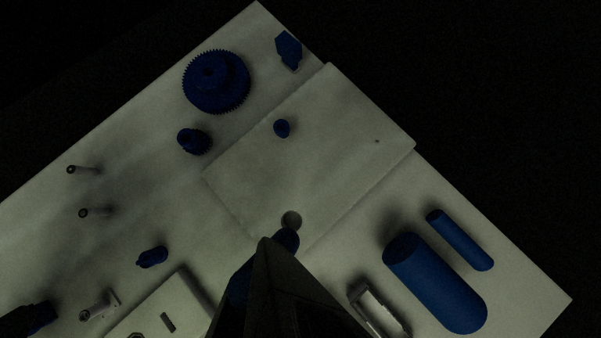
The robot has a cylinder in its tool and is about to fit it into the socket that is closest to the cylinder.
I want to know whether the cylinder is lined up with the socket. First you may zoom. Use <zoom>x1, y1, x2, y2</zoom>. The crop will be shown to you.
<zoom>240, 170, 340, 270</zoom>
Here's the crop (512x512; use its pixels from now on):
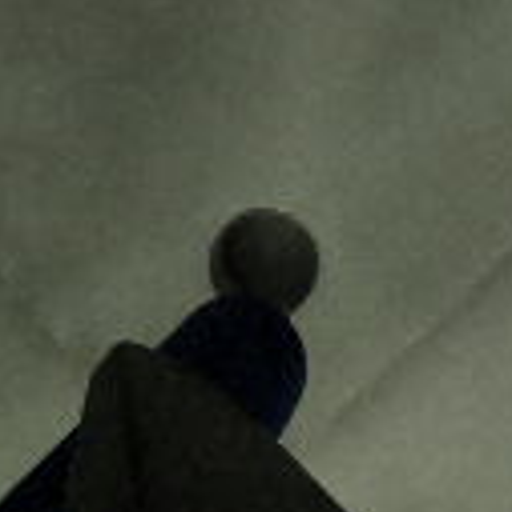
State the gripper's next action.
Tilt the cylinder's back end 9° right and 8° up in the image, pivoting on its leading end. Shift the cylinder 6.9 mm up in the image. Then push it straight in.
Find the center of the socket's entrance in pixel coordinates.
(263, 263)
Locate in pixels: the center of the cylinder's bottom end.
(240, 362)
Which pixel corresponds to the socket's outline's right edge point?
(318, 263)
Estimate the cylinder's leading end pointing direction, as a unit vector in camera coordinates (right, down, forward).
[0.20, 0.01, 0.98]
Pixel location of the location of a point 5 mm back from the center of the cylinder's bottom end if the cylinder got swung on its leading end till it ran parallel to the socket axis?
(235, 373)
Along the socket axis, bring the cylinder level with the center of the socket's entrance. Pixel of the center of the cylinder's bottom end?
(265, 309)
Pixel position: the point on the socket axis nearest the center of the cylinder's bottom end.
(237, 301)
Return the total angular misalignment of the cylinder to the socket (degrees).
12
